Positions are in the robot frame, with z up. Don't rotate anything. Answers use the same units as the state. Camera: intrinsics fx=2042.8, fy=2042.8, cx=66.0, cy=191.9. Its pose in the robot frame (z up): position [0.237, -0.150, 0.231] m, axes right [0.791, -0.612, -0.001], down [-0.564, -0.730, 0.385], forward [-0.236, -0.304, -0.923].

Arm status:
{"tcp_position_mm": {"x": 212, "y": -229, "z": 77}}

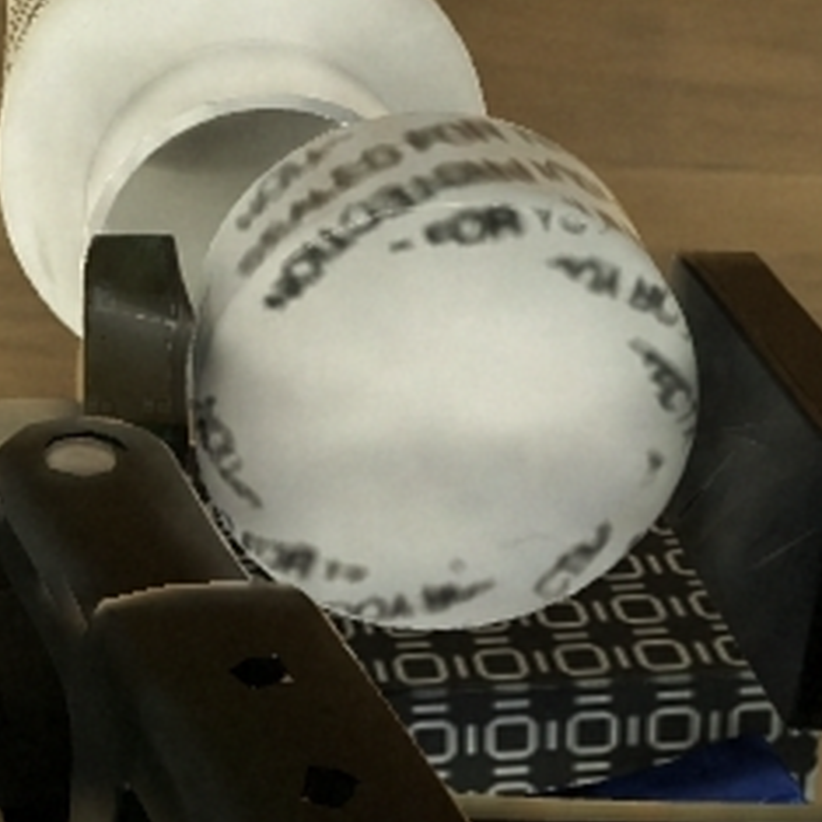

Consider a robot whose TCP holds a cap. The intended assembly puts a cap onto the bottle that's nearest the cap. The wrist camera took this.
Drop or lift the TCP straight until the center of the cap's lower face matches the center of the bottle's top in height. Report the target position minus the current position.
{"x": 0, "y": 0, "z": -3}
